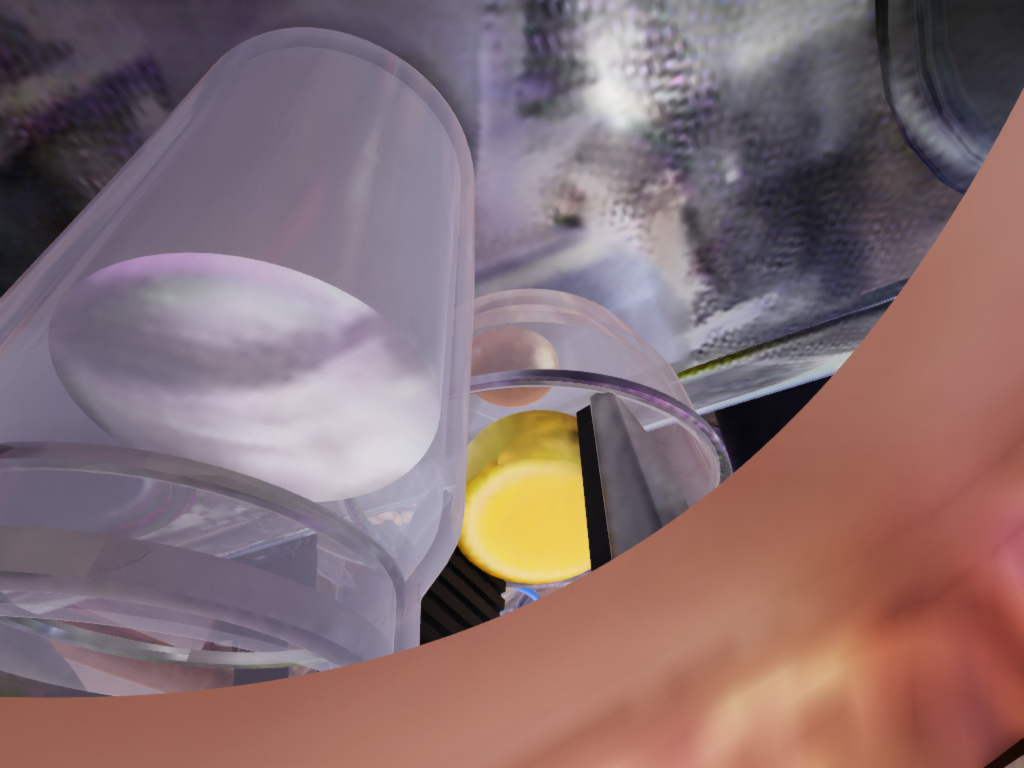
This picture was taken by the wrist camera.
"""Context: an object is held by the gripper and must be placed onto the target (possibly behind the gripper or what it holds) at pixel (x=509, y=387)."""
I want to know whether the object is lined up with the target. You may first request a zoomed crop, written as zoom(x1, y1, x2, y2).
zoom(300, 260, 720, 680)
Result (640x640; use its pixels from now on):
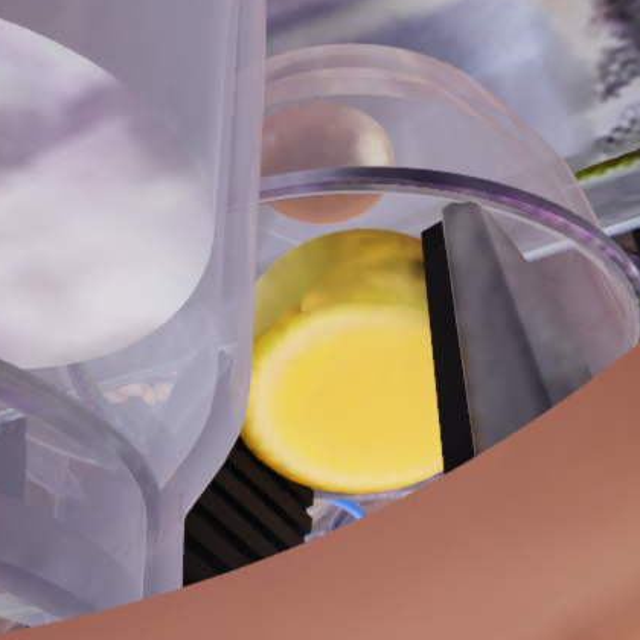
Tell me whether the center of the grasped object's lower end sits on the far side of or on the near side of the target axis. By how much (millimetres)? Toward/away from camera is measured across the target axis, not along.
near side, 9 mm
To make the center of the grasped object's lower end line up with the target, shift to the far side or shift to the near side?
far side
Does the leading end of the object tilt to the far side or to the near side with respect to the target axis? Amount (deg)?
far side, 15 deg
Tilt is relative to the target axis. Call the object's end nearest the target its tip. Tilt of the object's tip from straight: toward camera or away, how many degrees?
Away, 15°
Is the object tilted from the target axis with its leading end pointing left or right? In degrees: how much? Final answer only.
left, 1 deg
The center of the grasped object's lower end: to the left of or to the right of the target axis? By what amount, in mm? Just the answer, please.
right, 5 mm
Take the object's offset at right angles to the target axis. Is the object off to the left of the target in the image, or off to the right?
It's off to the right.
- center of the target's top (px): (319, 193)
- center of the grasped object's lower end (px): (360, 326)
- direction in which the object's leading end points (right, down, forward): [-0.01, -0.53, 0.85]
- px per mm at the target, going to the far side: 4.2
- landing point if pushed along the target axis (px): (353, 153)
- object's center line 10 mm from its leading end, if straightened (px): (362, 395)
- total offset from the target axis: 11 mm
